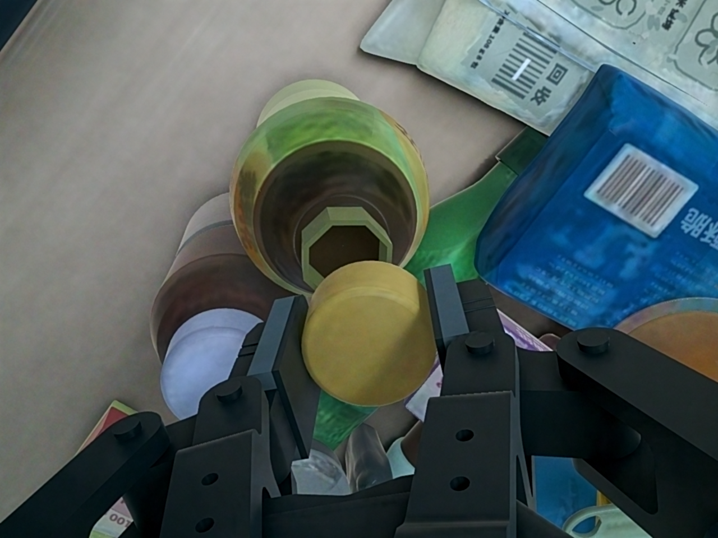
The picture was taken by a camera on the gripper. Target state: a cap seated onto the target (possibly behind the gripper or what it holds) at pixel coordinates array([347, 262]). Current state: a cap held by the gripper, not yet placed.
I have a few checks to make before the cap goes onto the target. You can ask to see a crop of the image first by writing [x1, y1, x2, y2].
[240, 160, 520, 440]
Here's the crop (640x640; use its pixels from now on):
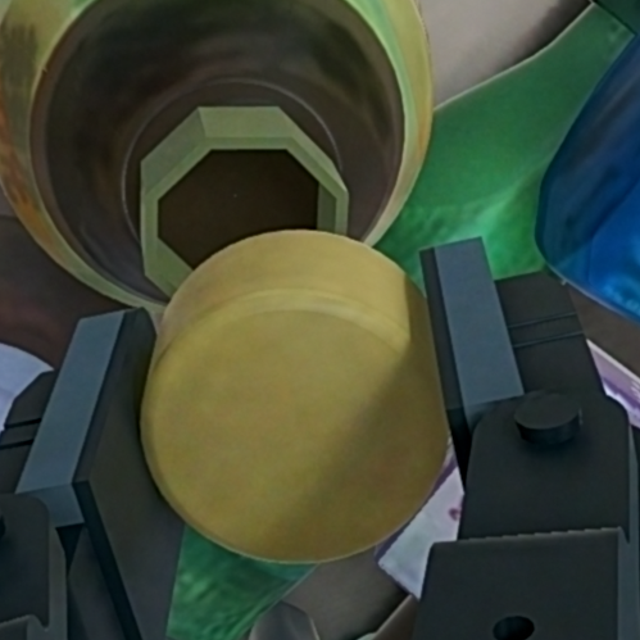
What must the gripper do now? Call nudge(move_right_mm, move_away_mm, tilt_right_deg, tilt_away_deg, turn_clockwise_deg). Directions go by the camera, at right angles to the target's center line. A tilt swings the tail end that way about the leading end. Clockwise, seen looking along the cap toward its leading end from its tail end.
nudge(-1.6, -7.7, 10, 2, 0)
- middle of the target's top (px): (246, 234)
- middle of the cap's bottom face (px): (300, 360)
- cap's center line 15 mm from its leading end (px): (295, 428)
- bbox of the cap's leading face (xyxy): [156, 226, 445, 486]
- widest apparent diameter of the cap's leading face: 289 px
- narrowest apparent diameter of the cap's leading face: 258 px
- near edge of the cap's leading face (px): (261, 230)
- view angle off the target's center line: 21°
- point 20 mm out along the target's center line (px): (266, 300)
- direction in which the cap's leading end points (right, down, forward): [0.05, -0.38, 0.93]
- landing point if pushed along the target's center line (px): (277, 288)
